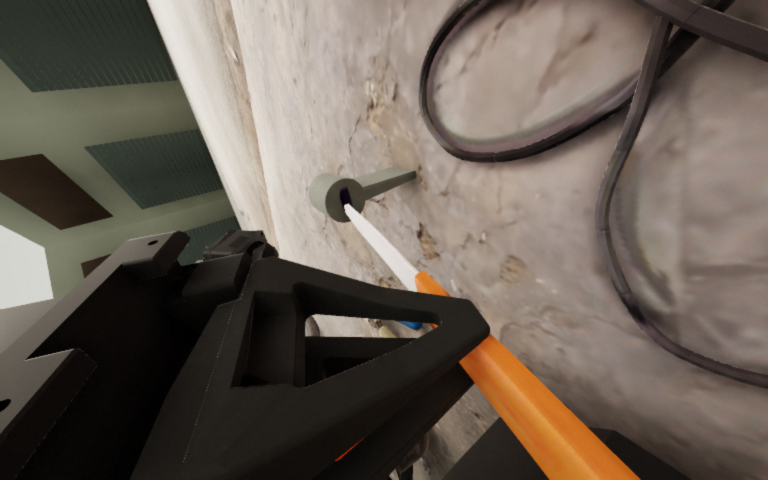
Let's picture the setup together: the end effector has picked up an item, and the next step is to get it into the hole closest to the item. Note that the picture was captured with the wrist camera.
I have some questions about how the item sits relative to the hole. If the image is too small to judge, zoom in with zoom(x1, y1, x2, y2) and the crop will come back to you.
zoom(290, 160, 390, 260)
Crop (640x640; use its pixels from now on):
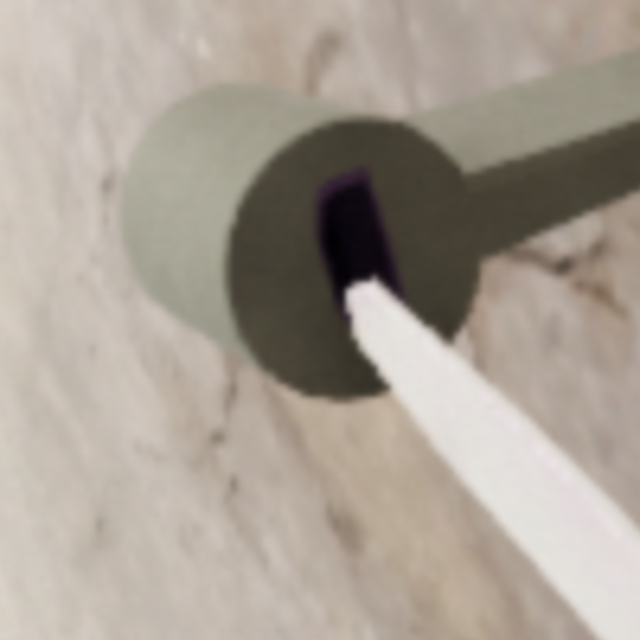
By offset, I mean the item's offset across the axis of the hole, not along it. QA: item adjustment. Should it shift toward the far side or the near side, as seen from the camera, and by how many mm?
Far side, 5 mm
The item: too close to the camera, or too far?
Too close
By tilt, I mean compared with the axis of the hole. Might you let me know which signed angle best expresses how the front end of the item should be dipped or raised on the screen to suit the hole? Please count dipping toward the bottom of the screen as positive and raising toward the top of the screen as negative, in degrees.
+10°
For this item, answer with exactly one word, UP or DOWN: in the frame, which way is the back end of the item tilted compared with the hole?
DOWN
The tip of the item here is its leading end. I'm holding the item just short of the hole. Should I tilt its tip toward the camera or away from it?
Toward the camera.
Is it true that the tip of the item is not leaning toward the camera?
Yes
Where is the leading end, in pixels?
(356,312)
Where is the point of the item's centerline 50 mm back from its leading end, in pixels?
(526,503)
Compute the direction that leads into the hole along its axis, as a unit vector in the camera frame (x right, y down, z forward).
[-0.56, -0.31, 0.77]
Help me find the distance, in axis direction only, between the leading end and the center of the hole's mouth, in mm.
13 mm
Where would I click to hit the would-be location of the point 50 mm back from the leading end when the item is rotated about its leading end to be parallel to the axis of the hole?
(591,427)
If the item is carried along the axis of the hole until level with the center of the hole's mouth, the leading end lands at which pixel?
(311,290)
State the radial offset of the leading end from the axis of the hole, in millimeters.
7 mm
